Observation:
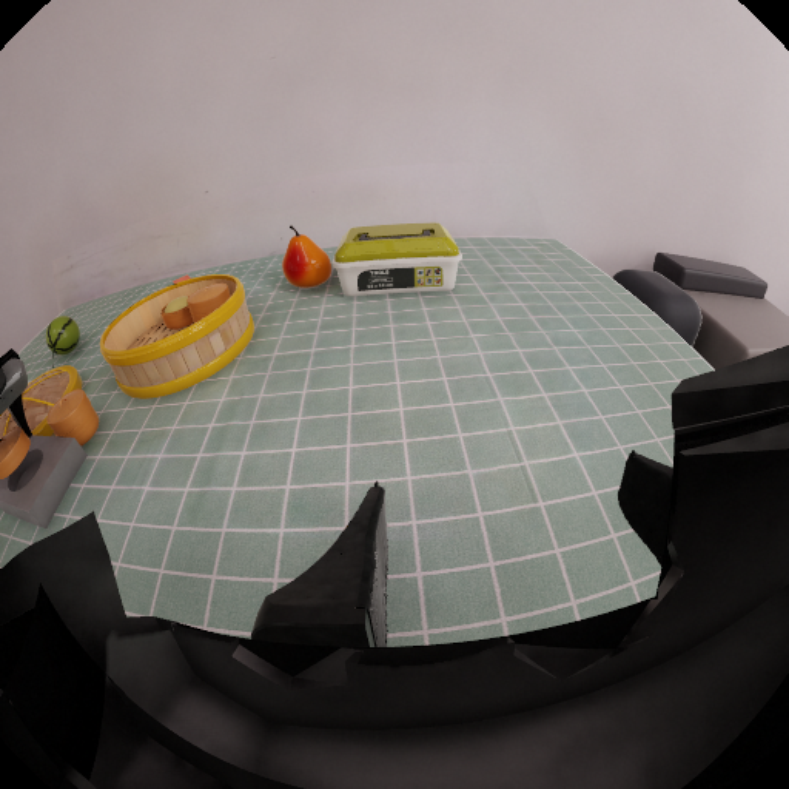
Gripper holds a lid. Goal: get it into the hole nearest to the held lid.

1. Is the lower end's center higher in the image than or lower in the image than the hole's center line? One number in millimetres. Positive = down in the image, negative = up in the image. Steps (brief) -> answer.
Lower end at (13, 458), hole at (24, 469)
Gap along the axis ≈ 19.1 mm
Pushed straight in, it lands at (23, 469)
Its miss has a component of 1.6 px down in the image
Scale that way ≈ 0.8 px/mm
Offset = 1.6 / 0.8 = 2.0 mm
Answer: +2.0
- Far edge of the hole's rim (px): (18, 461)
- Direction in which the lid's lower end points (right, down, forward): [0.11, 0.76, 0.64]
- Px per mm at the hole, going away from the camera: 0.3
